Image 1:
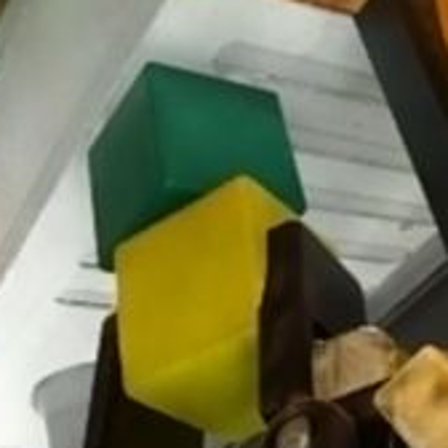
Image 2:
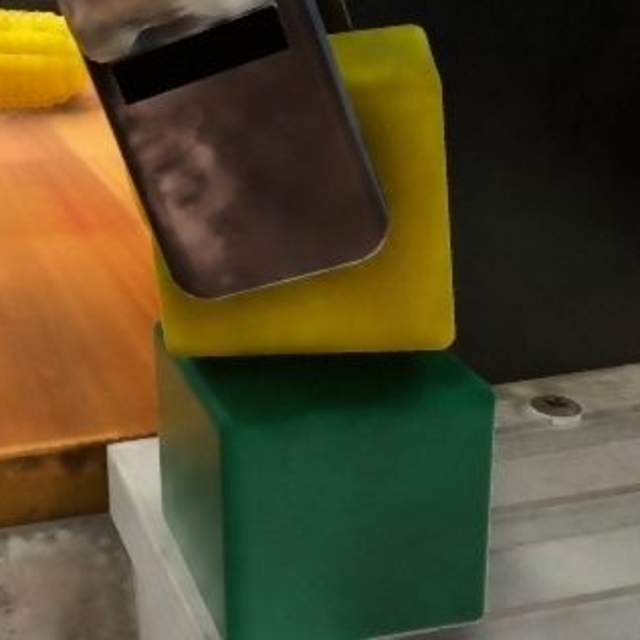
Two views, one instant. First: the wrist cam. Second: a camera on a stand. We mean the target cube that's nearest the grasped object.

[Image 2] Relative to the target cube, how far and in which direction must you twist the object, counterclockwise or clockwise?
Twist it 24° counterclockwise.
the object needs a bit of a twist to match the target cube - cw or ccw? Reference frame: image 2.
ccw
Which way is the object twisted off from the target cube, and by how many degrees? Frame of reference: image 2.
Clockwise, 24°
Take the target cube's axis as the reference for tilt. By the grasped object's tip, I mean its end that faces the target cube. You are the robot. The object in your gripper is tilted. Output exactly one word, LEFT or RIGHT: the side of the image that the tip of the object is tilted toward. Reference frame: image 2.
RIGHT
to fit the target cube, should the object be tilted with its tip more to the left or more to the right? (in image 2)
left
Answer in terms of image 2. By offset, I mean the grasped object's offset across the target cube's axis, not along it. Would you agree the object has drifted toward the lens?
No
